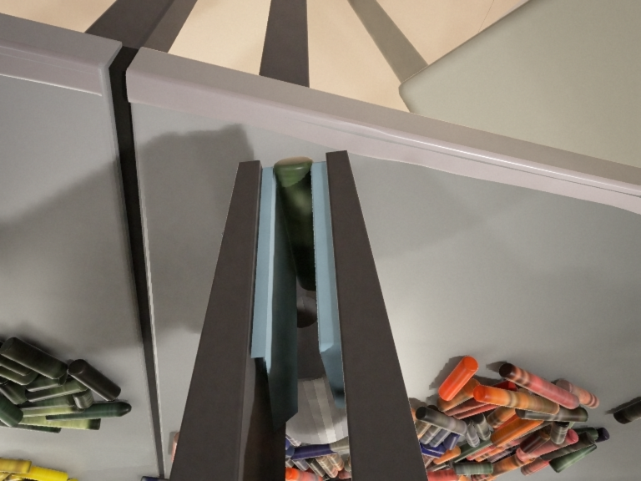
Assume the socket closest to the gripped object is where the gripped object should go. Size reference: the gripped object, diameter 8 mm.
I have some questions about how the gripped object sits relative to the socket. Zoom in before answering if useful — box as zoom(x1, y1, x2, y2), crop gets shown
zoom(230, 170, 420, 360)
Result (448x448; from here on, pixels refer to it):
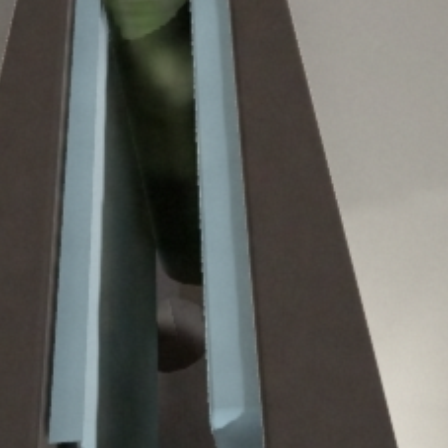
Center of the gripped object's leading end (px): (201, 268)
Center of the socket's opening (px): (168, 334)
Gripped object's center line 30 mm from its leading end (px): (156, 16)
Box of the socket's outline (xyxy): [125, 298, 212, 372]
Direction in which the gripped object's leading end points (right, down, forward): [0.12, 0.77, 0.62]
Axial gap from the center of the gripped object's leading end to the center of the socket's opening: 0.0079 m
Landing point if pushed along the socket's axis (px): (209, 312)
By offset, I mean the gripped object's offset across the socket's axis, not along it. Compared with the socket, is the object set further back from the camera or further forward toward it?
Further back
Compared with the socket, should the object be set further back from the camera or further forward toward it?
Further forward
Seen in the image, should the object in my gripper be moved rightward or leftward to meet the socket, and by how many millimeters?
Leftward, 4.8 mm
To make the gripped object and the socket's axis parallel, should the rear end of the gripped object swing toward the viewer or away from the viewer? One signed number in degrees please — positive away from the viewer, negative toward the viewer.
-8
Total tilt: 8°
